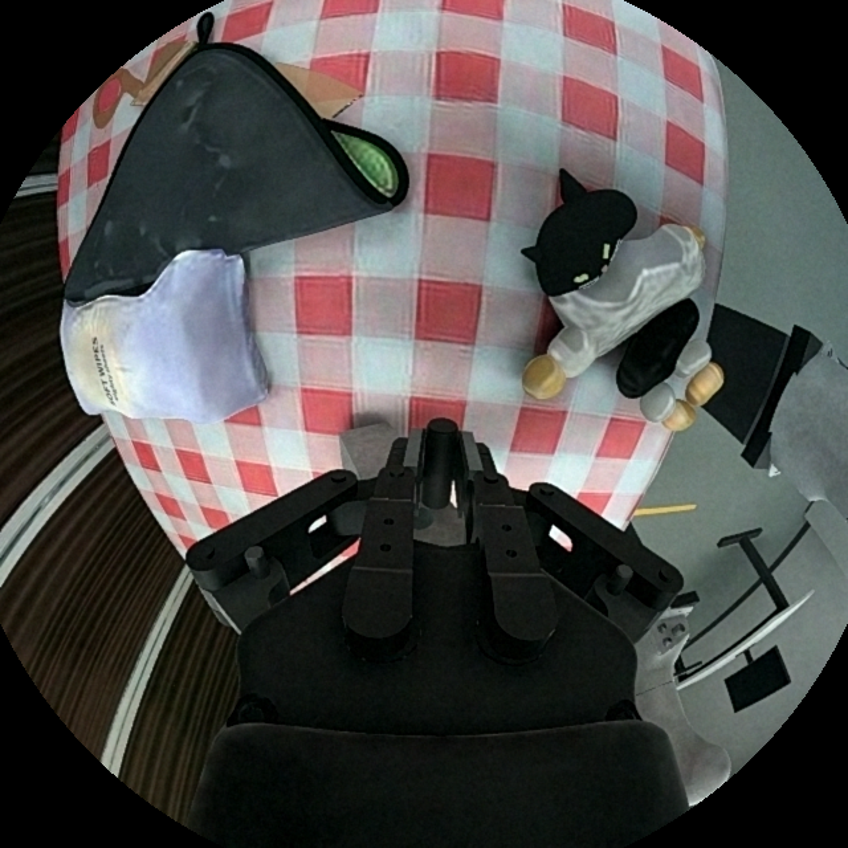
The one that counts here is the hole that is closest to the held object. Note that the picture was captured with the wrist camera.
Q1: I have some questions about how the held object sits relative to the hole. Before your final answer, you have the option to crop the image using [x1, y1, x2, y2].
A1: [340, 390, 490, 540]
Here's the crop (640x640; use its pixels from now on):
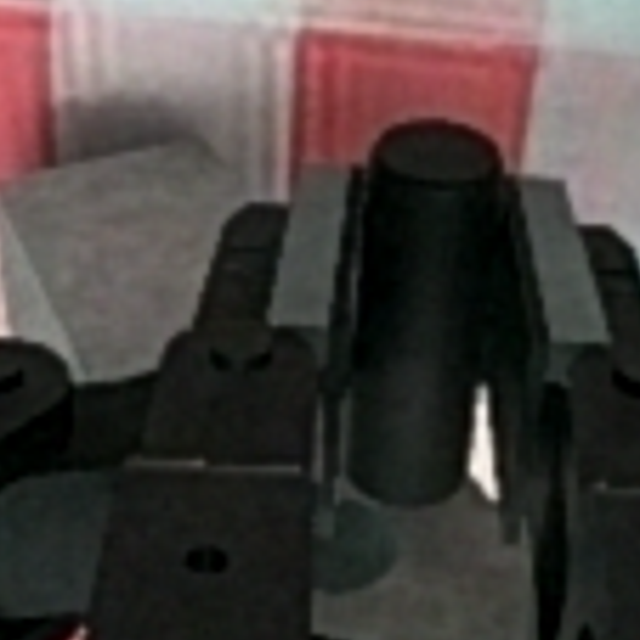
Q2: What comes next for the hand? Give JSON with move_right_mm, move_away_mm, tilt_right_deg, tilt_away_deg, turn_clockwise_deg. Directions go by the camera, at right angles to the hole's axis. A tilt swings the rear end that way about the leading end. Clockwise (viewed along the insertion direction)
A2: {"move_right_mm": -7.9, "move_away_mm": -3.2, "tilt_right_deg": 0, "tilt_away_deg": -1, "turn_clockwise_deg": 0}
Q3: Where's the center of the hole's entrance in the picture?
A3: x=332, y=543
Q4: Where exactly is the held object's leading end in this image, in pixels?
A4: x=405, y=463
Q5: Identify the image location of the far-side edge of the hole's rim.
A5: x=337, y=496
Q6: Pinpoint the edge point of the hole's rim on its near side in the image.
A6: x=327, y=592
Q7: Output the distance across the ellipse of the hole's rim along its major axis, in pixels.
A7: 133 px
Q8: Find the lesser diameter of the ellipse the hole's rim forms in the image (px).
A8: 96 px
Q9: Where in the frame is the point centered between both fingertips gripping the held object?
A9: x=425, y=279
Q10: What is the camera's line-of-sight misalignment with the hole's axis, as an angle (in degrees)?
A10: 42.2°
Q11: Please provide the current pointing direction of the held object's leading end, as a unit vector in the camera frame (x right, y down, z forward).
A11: [-0.05, 0.86, 0.50]
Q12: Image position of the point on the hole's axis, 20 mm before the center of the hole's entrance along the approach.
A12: x=339, y=423
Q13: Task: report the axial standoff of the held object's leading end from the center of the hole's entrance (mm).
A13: 11.2 mm
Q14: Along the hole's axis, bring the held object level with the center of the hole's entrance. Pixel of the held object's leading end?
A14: x=399, y=528
